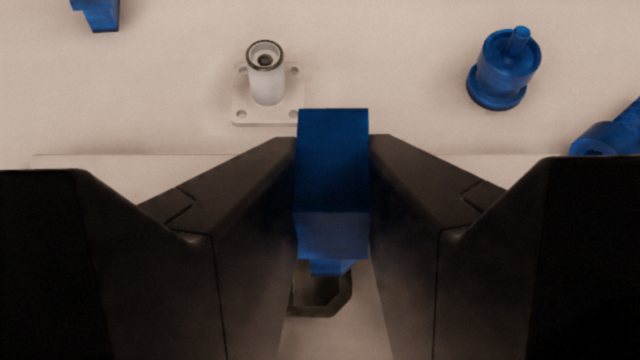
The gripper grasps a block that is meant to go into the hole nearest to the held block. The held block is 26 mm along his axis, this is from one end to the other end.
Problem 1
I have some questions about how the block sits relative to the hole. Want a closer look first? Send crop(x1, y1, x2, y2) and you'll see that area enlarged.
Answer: crop(220, 90, 490, 360)
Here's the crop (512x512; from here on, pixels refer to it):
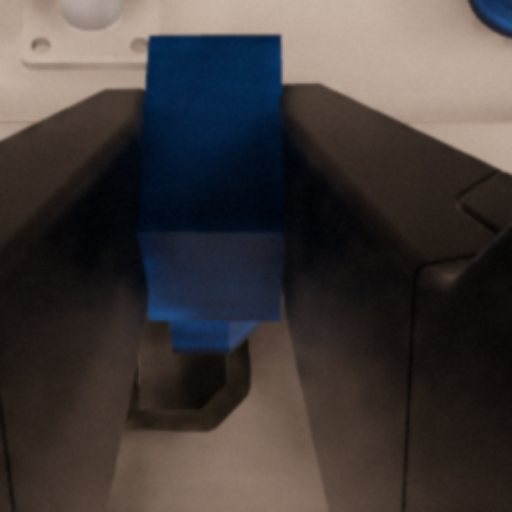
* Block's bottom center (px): (219, 276)
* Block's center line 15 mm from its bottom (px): (215, 195)
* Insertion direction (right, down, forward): [-0.02, 0.42, 0.91]
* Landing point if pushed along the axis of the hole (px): (216, 297)
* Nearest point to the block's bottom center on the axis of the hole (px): (185, 304)
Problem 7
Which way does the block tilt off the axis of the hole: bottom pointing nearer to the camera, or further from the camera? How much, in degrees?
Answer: Nearer, 9.5°
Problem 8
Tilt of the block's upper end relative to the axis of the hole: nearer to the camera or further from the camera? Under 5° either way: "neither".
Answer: Further
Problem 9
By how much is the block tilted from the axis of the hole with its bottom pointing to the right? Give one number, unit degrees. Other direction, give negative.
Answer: +4.8
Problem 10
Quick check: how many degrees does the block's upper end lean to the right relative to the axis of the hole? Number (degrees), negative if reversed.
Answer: -4.8
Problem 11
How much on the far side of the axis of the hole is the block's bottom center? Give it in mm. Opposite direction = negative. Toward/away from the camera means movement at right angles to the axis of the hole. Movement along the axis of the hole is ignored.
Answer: +3
